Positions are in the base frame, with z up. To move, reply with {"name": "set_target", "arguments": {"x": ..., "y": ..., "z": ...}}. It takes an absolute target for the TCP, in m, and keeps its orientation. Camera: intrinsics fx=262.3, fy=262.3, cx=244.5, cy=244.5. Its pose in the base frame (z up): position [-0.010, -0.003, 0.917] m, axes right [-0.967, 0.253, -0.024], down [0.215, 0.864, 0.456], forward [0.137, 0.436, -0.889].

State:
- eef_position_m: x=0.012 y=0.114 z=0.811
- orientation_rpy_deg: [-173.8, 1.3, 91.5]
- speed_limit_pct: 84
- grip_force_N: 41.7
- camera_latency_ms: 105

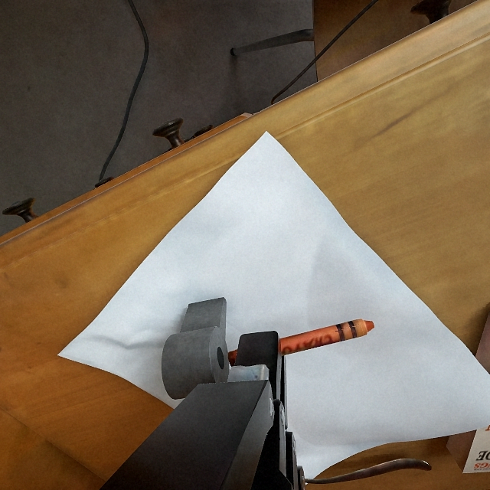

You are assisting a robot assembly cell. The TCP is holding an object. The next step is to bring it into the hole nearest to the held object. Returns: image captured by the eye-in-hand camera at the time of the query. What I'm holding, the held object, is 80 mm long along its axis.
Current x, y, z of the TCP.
x=0.012 y=0.114 z=0.811
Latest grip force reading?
41.7 N
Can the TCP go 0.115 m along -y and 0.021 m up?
{"name": "set_target", "arguments": {"x": 0.012, "y": -0.001, "z": 0.832}}
